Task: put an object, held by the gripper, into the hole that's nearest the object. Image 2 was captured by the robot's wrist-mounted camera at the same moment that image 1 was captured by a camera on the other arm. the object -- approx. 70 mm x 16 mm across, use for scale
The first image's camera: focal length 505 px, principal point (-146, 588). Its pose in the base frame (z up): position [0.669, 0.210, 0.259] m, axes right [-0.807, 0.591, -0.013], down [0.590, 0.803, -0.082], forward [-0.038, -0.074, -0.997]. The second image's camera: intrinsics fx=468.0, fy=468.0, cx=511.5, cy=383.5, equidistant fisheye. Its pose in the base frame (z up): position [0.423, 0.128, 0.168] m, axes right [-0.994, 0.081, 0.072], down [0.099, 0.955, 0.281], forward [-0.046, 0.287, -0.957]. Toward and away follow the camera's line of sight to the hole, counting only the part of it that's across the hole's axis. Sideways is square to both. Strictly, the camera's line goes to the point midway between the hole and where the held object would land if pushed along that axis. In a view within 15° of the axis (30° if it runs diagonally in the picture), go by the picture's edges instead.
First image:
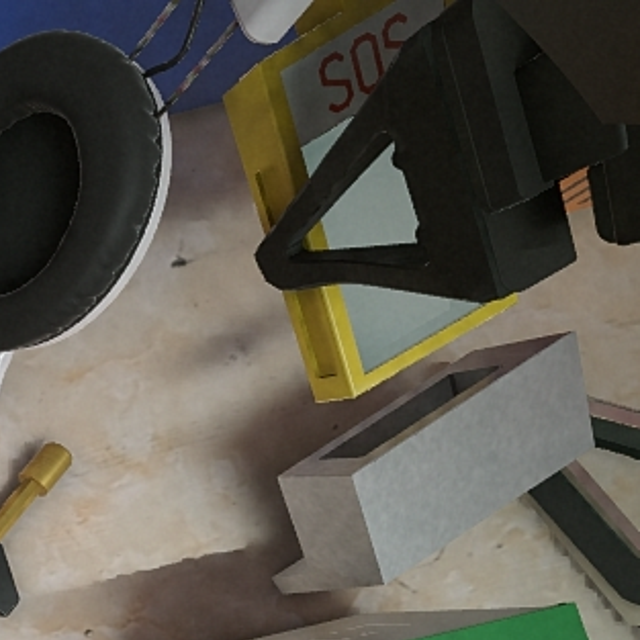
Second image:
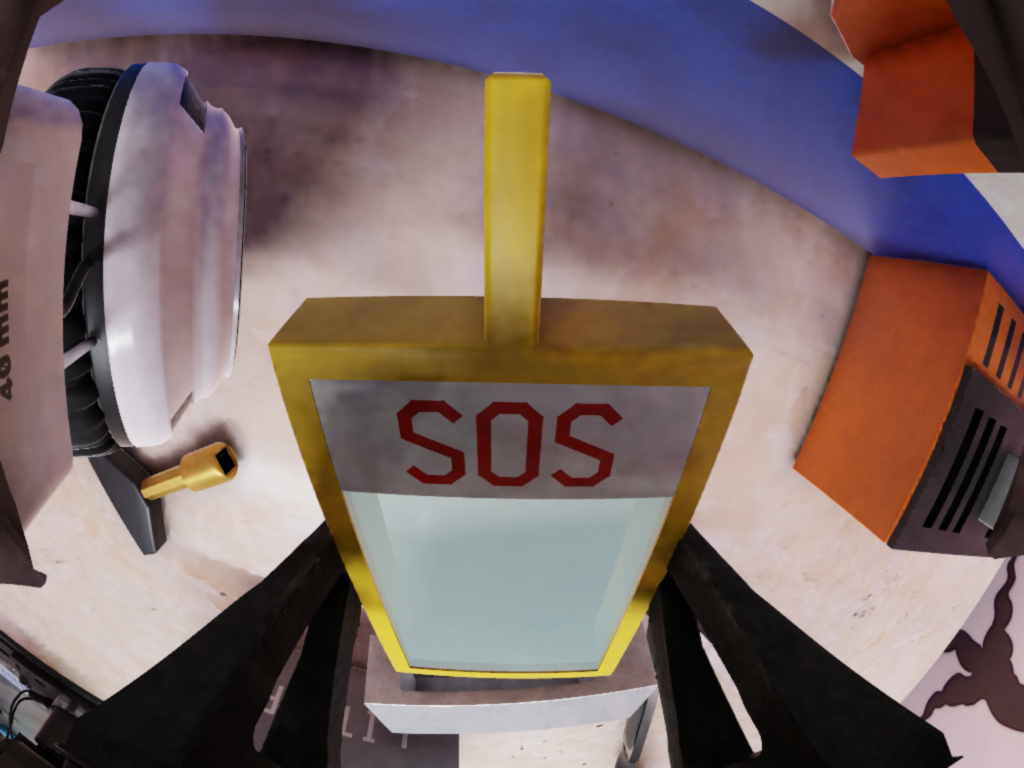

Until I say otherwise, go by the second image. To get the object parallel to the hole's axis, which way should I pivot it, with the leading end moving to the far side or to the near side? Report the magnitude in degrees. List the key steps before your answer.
If it were straight, the object would be seen about 21° from end-on
It's seen about 22° from end-on
Its back end leans 22 - 21 = 1° to the far side, so its leading end points to the near side
Answer: far side, 1 deg
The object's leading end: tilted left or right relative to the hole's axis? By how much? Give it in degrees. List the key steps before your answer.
Leading end at (503, 657)
50 mm back along its center line: (505, 581)
If it were straight, that would be at (502, 583)
The difference has a component of 2.7 px right
At about 4.17 px/mm, that's 2.7 / 4.17 = 0.6 mm
Its back end leans asin(0.6 / 50) = 1° that way, so its leading end points left
Answer: left, 1 deg
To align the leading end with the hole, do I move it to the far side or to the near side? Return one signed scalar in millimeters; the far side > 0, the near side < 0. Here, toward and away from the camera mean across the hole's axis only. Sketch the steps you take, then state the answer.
The second image: leading end at (503, 657), hole at (496, 669)
The first image: leading end at (412, 355), hole at (408, 413)
Let g be the gap along the axis, d the offset away from the second image's camera, and s the offset to the right in the second image
s ≈ 2.7 mm
In the second image it looks 3.9 mm out along the axis: 0.34 g + 0.94 d - 0.02 s = 3.9
In the first image it looks 21.7 mm out along the axis: 0.94 g + 0.21 d + 0.27 s = 21.7
Solving: g = 23.2 mm, d = -4.2 mm
Answer: 4.2
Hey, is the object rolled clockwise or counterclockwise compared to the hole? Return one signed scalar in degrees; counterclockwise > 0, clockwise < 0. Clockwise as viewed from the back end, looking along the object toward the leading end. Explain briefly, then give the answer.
Across its leading end, its midline runs from (397, 651) to (610, 654)
Matched to the hole, that would run from (396, 658) to (608, 647)
So it's rolled about 4° clockwise
Answer: -4
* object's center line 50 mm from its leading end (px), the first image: (380, 228)
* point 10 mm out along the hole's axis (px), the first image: (402, 391)
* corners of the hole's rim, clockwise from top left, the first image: (316, 459), (450, 373), (506, 363), (362, 457)
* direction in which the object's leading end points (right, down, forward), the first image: [0.50, 0.83, 0.24]
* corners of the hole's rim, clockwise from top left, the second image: (402, 649), (587, 640), (595, 681), (399, 691)
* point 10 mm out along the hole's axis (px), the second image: (496, 659)
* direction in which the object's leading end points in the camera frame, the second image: [-0.02, 0.82, 0.57]
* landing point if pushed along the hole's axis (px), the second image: (504, 678)
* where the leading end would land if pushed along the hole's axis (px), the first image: (426, 408)
